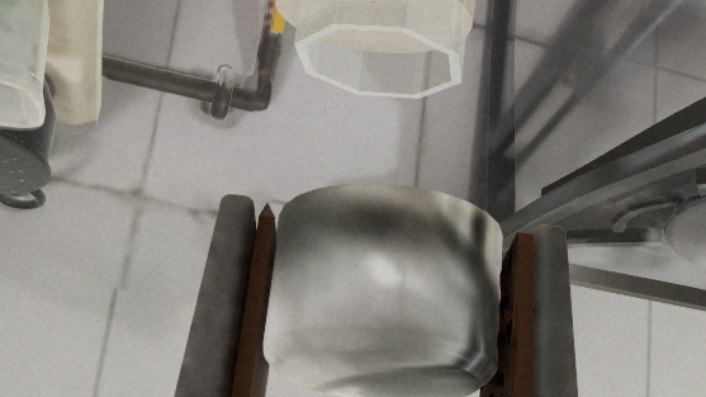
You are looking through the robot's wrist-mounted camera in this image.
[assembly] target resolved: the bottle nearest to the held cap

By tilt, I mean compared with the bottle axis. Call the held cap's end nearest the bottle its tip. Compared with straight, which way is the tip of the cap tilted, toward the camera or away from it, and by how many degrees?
Away from the camera, 7°

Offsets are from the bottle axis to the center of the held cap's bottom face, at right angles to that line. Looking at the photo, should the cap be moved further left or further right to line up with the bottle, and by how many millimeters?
Further left, 4.0 mm

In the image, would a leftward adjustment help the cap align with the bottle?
Yes
